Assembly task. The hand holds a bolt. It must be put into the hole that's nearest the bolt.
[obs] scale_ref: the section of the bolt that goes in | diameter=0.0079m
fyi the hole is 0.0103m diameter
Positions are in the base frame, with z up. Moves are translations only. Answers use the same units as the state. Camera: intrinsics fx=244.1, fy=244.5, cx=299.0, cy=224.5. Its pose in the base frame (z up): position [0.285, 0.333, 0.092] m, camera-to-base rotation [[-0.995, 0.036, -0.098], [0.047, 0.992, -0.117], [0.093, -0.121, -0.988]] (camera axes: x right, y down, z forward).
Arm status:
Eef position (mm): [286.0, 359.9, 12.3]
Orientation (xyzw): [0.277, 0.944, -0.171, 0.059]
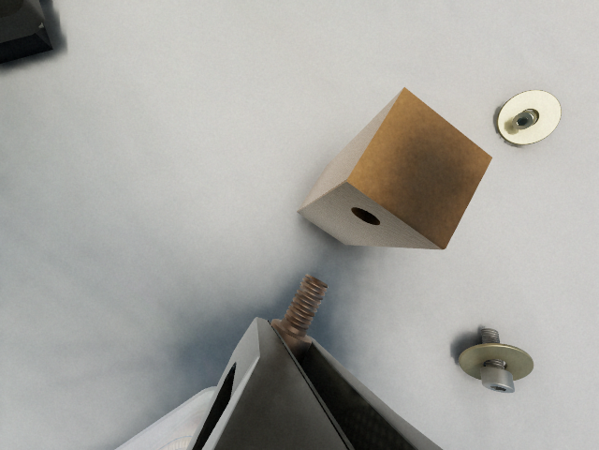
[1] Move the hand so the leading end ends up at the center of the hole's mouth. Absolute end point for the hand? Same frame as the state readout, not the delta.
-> [268.6, 341.1, 9.6]
